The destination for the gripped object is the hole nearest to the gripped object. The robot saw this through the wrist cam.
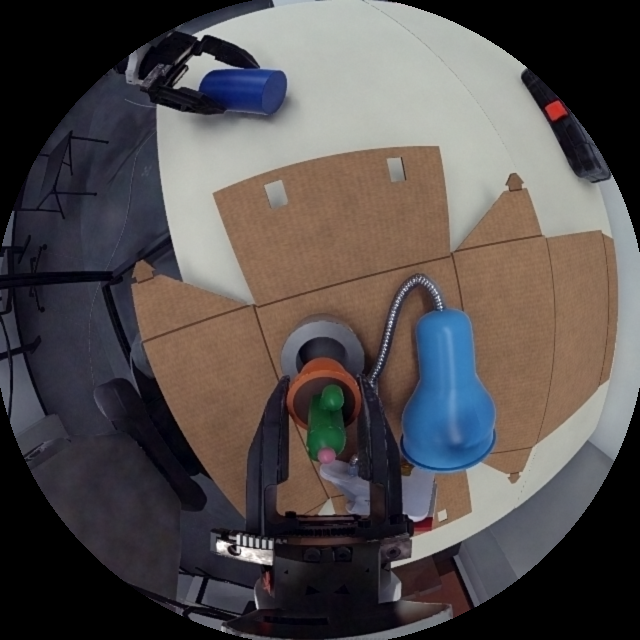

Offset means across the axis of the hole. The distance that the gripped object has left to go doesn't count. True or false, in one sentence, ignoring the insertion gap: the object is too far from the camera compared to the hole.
True, it is too far from the camera.
